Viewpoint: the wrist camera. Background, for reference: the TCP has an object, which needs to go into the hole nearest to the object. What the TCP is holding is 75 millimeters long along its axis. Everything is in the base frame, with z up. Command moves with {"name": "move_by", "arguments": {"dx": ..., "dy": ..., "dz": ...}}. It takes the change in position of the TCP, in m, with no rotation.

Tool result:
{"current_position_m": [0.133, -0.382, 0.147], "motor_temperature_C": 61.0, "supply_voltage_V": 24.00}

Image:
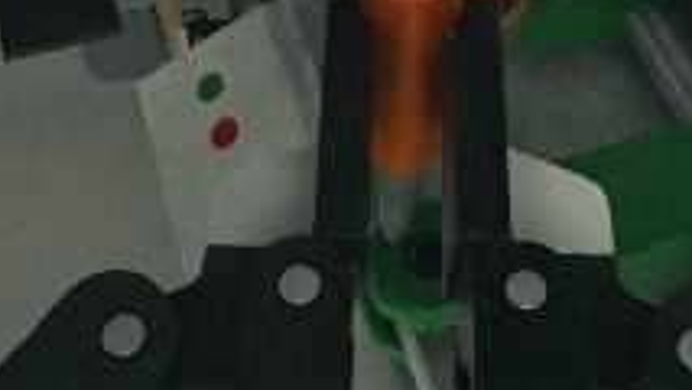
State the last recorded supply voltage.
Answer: 24.00 V
